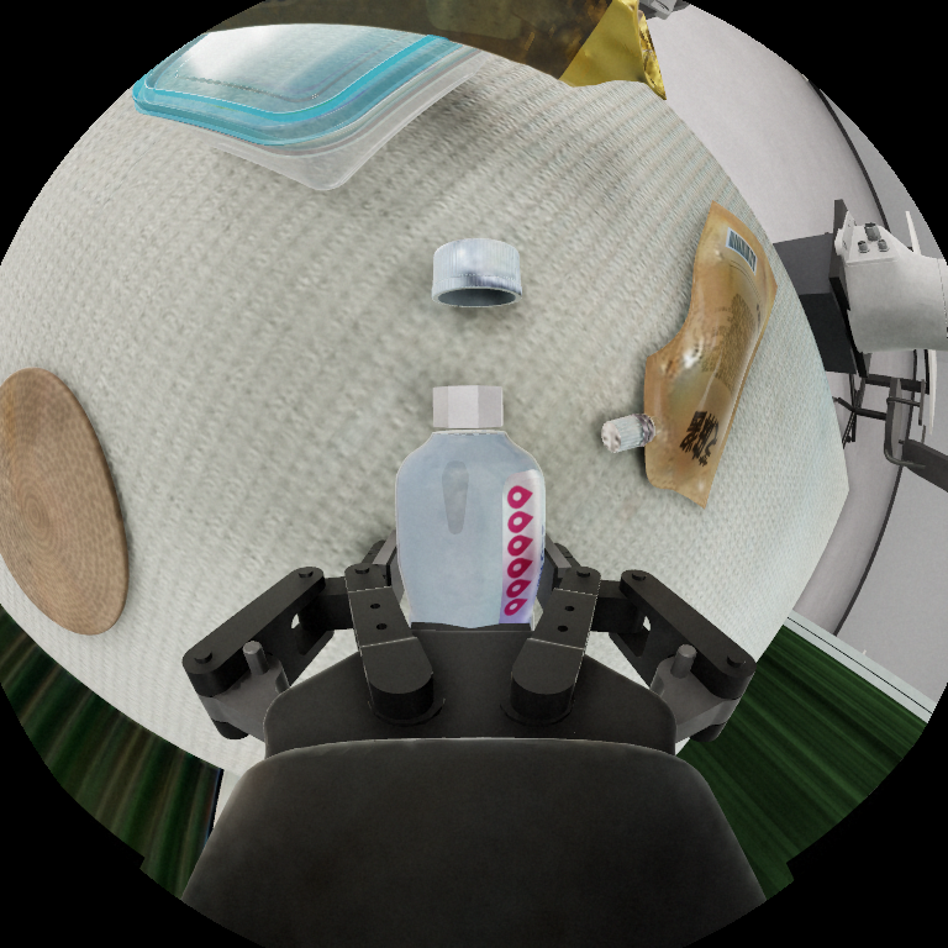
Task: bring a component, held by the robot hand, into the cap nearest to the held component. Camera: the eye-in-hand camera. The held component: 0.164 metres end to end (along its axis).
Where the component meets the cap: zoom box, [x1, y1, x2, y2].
[280, 220, 690, 630]
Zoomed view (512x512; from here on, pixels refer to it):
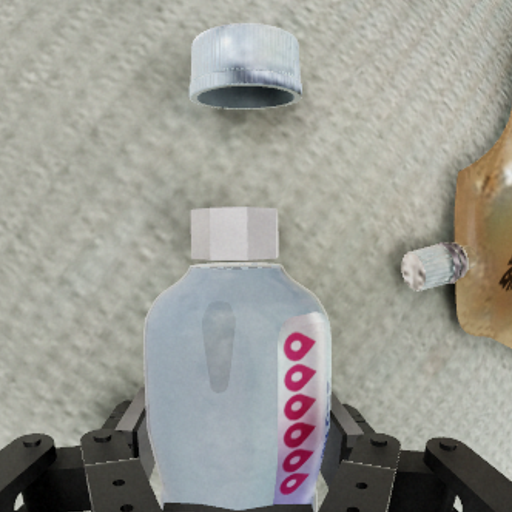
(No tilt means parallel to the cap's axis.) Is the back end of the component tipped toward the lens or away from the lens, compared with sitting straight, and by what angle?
Toward the lens, 3.3°
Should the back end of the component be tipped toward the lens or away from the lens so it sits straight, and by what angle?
Away from the lens, 3.3°
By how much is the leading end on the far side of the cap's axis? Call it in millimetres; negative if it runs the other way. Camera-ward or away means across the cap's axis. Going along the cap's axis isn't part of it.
4.0
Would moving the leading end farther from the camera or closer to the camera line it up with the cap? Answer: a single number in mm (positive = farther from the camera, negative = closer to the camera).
-4.0
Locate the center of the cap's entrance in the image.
(245, 97)
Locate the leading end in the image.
(235, 209)
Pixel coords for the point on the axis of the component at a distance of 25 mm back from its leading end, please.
(235, 296)
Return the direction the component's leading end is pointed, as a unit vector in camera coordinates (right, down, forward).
[0.00, -0.98, -0.20]
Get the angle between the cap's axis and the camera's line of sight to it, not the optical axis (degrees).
76.8
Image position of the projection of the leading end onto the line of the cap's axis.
(245, 209)
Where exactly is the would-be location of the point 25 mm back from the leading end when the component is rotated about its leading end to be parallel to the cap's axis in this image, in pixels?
(235, 295)
